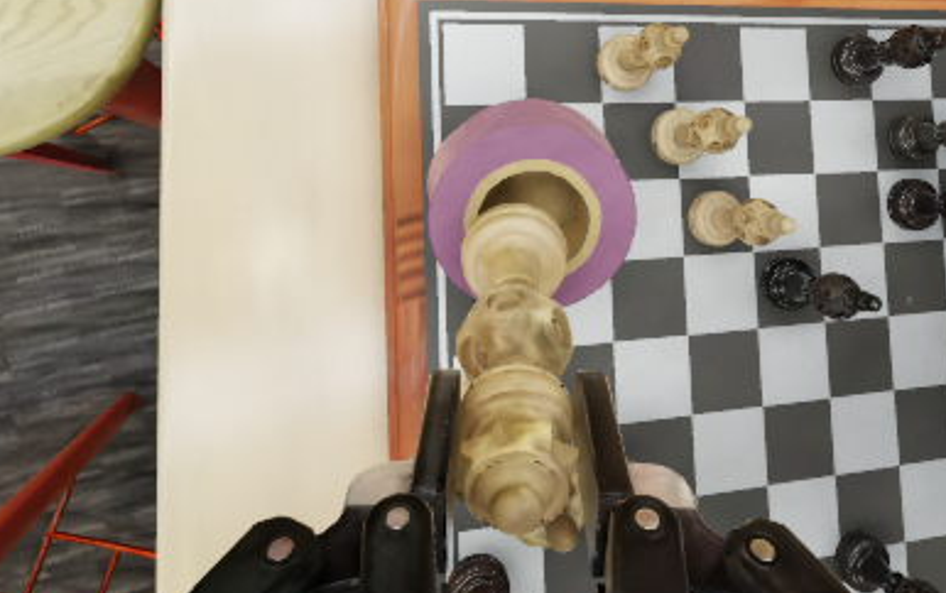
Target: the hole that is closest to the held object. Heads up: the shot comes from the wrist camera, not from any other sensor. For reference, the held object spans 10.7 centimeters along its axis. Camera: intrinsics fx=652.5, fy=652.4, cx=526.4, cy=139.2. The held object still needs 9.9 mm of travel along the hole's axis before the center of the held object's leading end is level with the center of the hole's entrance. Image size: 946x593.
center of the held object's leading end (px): (514, 251)
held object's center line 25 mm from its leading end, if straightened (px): (518, 290)
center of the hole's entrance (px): (533, 224)
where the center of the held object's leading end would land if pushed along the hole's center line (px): (513, 237)
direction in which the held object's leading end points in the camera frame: [-0.05, -0.32, 0.95]

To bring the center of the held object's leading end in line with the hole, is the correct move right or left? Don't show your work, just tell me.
right

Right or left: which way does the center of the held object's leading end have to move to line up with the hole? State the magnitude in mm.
7.9 mm right

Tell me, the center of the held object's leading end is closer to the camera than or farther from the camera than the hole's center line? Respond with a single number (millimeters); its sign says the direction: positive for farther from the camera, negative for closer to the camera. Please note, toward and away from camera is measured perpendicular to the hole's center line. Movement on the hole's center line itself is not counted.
4.2

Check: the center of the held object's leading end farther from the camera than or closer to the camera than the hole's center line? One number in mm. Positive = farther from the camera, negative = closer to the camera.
4.2

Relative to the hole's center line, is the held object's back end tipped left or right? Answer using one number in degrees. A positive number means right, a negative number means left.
-1

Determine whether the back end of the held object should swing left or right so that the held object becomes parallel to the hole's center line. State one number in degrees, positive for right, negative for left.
1
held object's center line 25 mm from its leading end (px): (516, 289)
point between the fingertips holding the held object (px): (519, 399)
